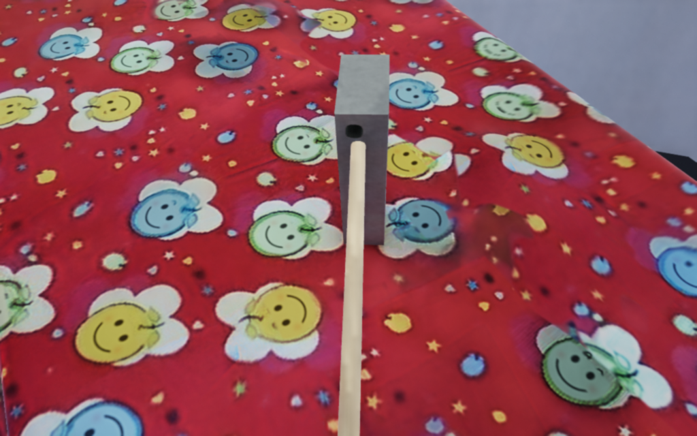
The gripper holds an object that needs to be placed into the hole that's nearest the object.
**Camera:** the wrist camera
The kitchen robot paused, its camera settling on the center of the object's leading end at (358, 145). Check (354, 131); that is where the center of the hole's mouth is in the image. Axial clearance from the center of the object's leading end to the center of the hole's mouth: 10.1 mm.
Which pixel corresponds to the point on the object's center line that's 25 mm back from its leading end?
(356, 204)
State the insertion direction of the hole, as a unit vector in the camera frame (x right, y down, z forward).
[0.06, -0.78, 0.63]
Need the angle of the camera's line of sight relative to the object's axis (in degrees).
42
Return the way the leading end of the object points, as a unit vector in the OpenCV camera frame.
[0.04, -0.77, 0.64]
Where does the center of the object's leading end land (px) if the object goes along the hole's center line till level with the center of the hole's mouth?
(359, 124)
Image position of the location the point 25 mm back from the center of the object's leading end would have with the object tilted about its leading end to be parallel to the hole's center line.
(354, 205)
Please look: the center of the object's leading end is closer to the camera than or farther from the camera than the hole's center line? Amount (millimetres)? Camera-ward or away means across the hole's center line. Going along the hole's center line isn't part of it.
3 mm closer
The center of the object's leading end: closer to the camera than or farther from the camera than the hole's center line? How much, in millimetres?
3 mm closer
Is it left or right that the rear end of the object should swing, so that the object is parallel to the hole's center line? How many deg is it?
1° left
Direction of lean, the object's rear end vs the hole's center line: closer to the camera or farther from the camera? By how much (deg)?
1° closer
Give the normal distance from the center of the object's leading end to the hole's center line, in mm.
3
